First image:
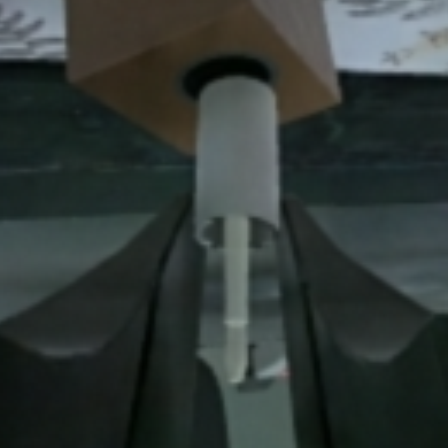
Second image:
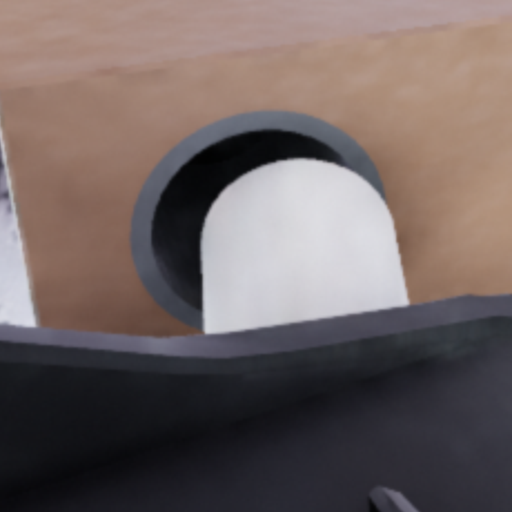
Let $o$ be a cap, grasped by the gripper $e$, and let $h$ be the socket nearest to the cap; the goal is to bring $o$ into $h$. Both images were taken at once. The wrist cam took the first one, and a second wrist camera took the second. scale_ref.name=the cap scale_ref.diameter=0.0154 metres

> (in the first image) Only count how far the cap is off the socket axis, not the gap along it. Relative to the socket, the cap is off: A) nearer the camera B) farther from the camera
B
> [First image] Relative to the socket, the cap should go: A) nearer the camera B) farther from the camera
A
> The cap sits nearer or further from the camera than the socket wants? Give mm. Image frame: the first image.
Further, 1.9 mm.
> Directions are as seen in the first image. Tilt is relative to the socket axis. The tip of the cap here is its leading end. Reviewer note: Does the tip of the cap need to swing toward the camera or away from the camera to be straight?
The tip needs to swing 7° toward the camera.
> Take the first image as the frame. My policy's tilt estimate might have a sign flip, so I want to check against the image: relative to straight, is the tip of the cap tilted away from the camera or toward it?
The tip is tilted away from the camera.
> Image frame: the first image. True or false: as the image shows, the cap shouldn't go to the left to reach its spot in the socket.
False
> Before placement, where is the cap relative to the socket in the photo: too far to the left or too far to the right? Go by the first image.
It's too far to the right.
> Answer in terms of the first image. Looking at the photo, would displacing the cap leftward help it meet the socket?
Yes
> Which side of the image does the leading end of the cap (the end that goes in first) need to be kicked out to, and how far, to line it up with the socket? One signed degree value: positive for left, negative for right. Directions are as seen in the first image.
7°
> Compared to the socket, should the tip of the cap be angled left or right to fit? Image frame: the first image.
Left.
